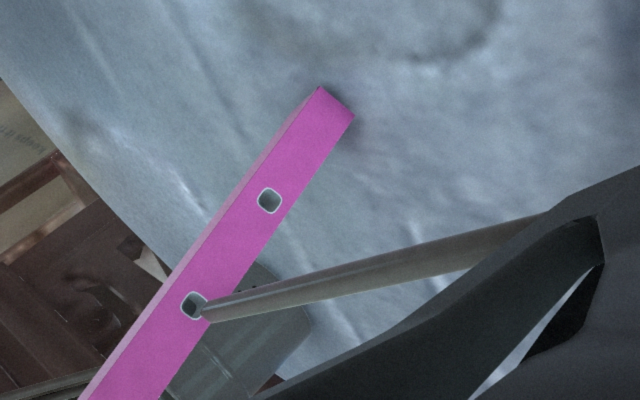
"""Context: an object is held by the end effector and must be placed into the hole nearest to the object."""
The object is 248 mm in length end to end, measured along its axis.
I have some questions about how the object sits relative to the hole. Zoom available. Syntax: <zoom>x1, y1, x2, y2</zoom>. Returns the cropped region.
<zoom>150, 240, 260, 350</zoom>
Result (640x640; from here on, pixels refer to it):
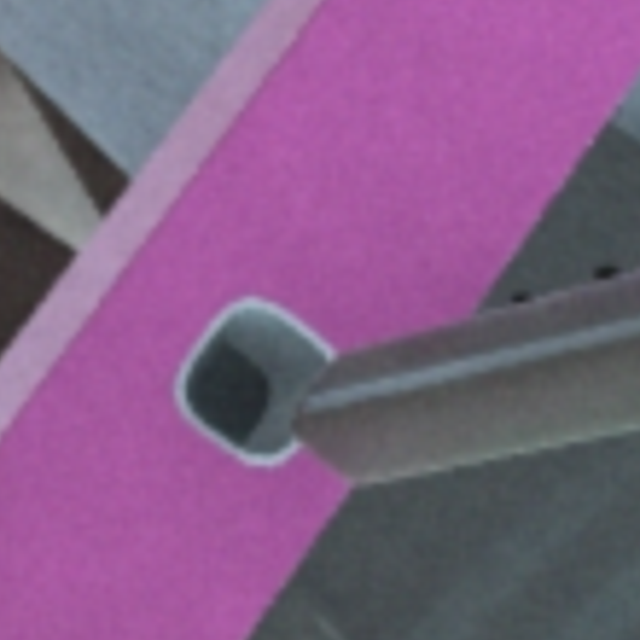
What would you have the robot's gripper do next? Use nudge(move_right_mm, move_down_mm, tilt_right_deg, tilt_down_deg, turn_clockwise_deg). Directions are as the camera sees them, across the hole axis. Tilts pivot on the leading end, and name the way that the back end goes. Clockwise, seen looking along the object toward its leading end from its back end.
nudge(2.4, -4.1, -8, 2, 0)
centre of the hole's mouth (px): (258, 382)
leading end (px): (349, 419)
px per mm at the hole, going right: 17.4
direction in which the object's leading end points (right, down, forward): [-0.50, 0.22, 0.84]
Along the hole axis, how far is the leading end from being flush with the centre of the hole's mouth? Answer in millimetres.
Unclear when looking along the axis: about 26 to 51 mm. A side view would help.
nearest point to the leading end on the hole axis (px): (399, 337)
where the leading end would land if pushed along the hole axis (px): (213, 453)
